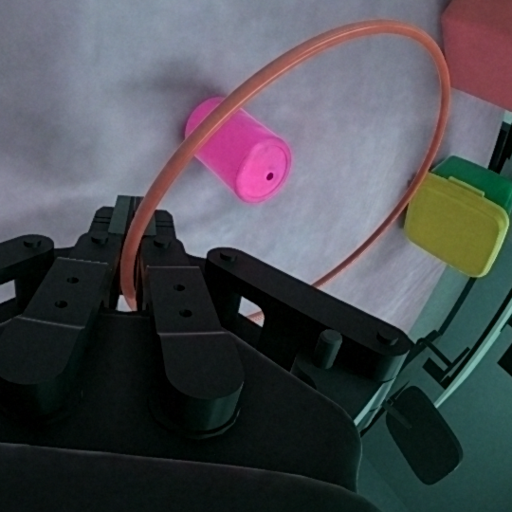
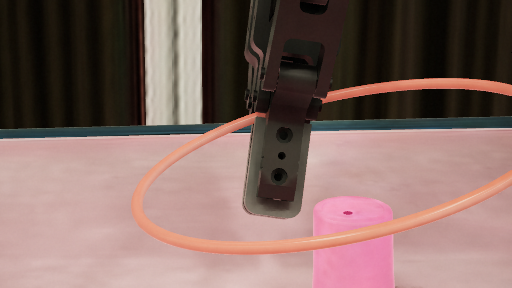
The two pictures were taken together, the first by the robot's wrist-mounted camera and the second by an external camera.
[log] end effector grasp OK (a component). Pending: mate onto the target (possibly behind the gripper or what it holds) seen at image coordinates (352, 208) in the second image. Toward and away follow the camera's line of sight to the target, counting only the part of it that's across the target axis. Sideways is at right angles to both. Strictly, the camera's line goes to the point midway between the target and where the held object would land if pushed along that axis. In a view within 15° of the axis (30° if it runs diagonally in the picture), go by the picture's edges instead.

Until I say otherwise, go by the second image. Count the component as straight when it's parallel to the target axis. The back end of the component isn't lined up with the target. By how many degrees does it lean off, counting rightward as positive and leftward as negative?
-13.2°
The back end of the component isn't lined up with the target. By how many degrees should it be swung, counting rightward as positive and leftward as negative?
+13.2°
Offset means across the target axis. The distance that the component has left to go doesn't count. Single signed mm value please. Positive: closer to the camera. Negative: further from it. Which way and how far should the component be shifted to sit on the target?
-9.4
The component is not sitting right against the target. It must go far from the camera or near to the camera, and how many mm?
Far from the camera, by 9.4 mm.
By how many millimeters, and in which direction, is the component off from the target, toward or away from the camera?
9.4 mm toward the camera
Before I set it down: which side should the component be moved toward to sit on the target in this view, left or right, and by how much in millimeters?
Right, 4.7 millimeters
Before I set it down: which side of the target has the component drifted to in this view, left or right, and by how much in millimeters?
Left, 4.7 millimeters
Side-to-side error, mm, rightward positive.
-4.7 mm
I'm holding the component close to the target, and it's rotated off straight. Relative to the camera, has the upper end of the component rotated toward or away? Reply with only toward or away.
toward
